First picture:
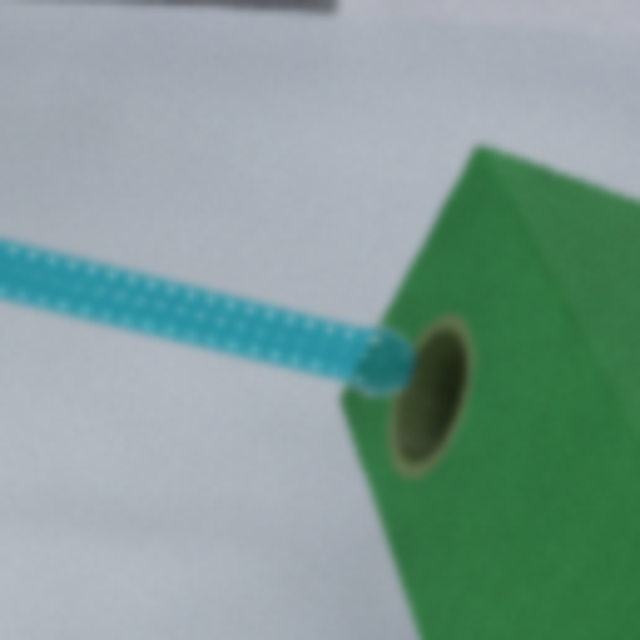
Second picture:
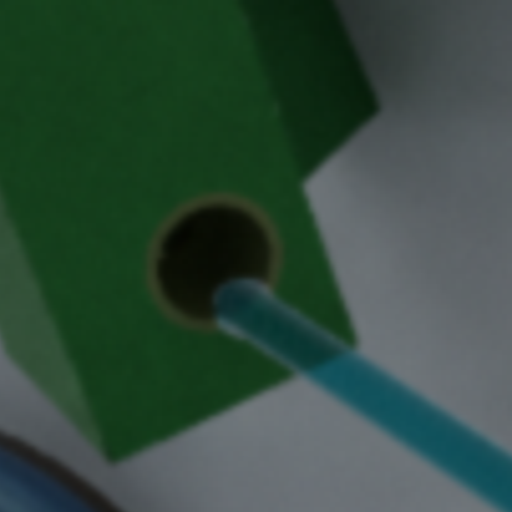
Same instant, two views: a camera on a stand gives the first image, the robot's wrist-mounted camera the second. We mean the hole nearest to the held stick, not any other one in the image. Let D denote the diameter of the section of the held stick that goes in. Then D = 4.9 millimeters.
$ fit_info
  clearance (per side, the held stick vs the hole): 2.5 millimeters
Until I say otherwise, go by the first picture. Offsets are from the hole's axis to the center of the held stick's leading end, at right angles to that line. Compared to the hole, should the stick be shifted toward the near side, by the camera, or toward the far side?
Toward the near side, 2.9 mm.
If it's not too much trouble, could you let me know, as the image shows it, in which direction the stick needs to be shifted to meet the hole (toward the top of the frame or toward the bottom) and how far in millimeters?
Toward the bottom of the frame, 1.4 mm
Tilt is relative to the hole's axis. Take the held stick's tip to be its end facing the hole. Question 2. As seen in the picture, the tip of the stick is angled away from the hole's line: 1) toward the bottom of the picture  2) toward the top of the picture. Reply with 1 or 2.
2
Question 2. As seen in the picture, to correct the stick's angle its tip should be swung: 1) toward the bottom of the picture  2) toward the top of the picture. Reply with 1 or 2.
1
